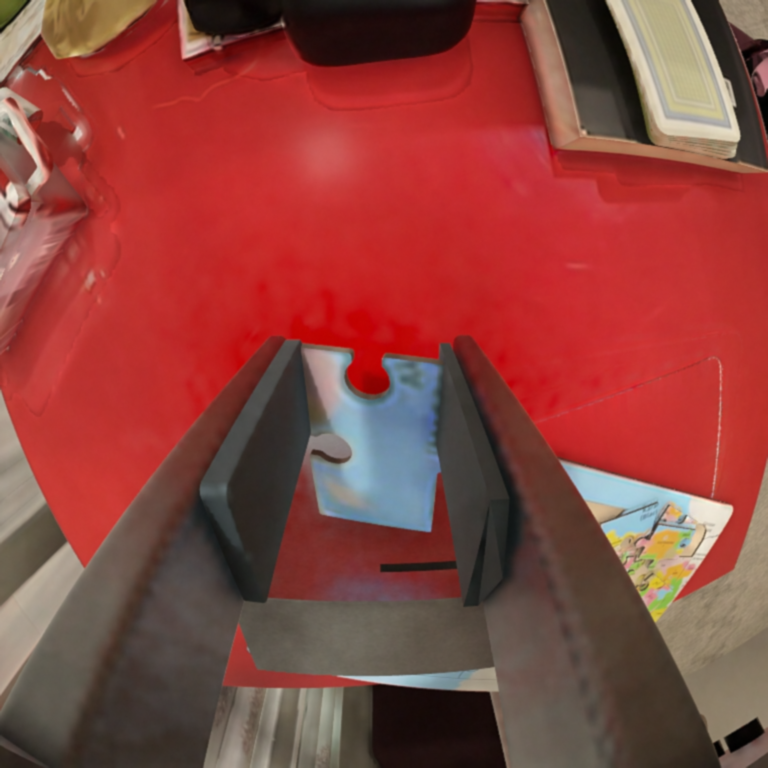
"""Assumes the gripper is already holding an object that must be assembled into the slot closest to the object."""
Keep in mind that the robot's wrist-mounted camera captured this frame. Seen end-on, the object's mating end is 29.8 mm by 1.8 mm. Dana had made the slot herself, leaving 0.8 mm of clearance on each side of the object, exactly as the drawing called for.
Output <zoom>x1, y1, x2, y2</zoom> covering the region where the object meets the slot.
<zoom>220, 250, 640, 670</zoom>
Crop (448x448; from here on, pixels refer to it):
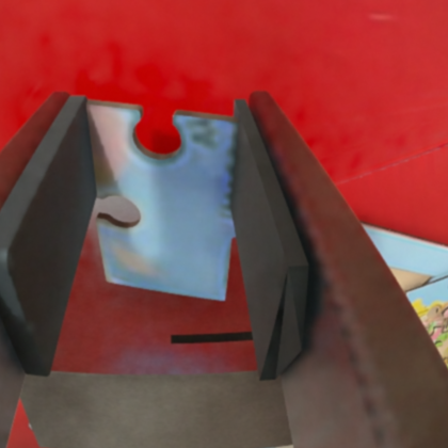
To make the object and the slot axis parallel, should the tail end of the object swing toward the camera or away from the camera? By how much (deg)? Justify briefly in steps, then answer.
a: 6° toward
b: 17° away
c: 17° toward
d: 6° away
If it were straight, the object would be seen about 53° from end-on
It's seen about 36° from end-on
Its tail end leans 53 - 36 = 17° toward the camera, so its leading end points away from the camera
=> b
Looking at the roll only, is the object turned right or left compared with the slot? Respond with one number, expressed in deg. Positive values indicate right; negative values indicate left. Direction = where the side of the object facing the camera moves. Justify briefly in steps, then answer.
Across its leading end, its midline runs from (107, 278) to (222, 301)
Matched to the slot, that would run from (104, 289) to (222, 289)
So it's rolled about 14° left
=> -14
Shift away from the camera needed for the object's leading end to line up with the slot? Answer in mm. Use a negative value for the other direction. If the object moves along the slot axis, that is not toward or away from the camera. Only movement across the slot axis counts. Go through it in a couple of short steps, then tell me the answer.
Leading end at (163, 290), slot at (232, 337)
Gap along the axis ≈ 13.2 mm
Pushed straight in, it lands at (164, 329)
Its miss has a component of 5.9 px away from the camera
Scale that way ≈ 2.54 px/mm
Offset = 5.9 / 2.54 = 2.3 mm
=> -2.3
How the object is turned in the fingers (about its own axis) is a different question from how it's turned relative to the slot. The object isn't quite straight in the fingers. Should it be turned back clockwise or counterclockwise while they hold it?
It should be turned back counterclockwise, 13 degrees.
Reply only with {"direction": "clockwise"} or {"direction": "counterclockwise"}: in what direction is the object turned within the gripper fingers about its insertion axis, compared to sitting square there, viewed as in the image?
{"direction": "clockwise"}
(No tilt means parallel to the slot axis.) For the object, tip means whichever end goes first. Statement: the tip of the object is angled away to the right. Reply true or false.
false
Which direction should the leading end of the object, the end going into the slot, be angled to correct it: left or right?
right
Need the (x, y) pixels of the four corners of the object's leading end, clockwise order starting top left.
(108, 276), (223, 298), (221, 304), (106, 281)
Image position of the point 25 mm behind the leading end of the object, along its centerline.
(162, 218)
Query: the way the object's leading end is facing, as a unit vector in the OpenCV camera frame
[-0.01, 0.83, 0.55]
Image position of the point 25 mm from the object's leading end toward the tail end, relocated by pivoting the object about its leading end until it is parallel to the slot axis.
(161, 199)
